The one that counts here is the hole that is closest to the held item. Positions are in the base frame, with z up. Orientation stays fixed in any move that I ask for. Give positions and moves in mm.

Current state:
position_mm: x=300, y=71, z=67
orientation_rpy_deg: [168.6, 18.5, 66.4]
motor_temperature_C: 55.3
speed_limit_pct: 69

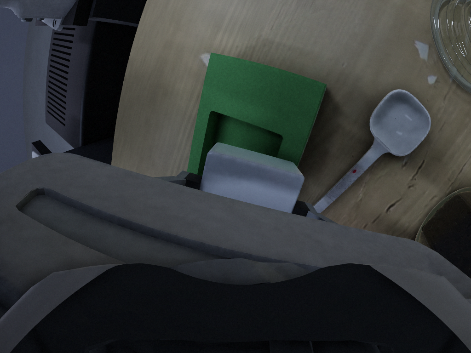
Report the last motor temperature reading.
55.3 C
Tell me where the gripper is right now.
x=300, y=71, z=67
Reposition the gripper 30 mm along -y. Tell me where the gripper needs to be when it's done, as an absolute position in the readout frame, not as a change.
x=300, y=41, z=67
